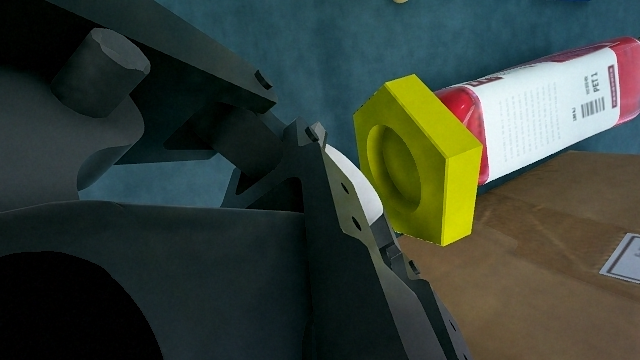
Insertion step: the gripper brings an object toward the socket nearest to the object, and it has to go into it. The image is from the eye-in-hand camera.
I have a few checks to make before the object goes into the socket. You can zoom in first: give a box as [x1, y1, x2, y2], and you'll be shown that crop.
[280, 70, 450, 240]
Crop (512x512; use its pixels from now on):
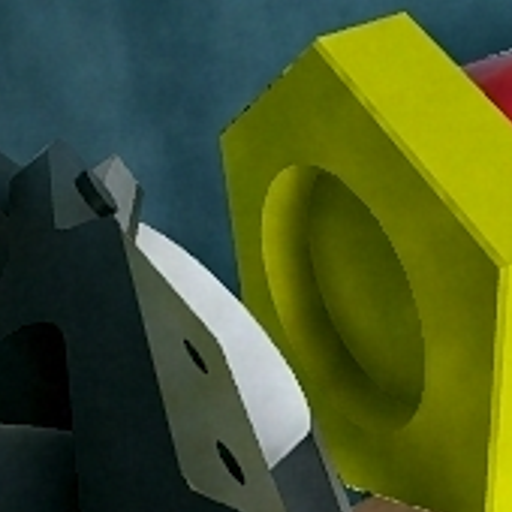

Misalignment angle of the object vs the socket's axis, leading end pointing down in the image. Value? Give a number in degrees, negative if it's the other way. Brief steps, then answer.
Leading end at [201, 330]
10 mm back along its center line: [151, 376]
If it were straight, that would be at [138, 354]
The difference has a component of 25.3 px down in the image
At about 7.06 px/mm, that's 25.3 / 7.06 = 3.6 mm
Its rear end leans asin(3.6 / 10) = 21° that way, so its leading end points up in the image
So: -21

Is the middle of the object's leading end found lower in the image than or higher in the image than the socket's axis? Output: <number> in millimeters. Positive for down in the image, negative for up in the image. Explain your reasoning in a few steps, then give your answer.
Leading end at [201, 330], socket at [331, 301]
Gap along the axis ≈ 20.6 mm
Pushed straight in, it lands at [325, 284]
Its miss has a component of 17.8 px up in the image
Scale that way ≈ 6.69 px/mm
Offset = 17.8 / 6.69 = 2.7 mm
So: -2.7
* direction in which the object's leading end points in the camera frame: [0.73, -0.65, 0.20]
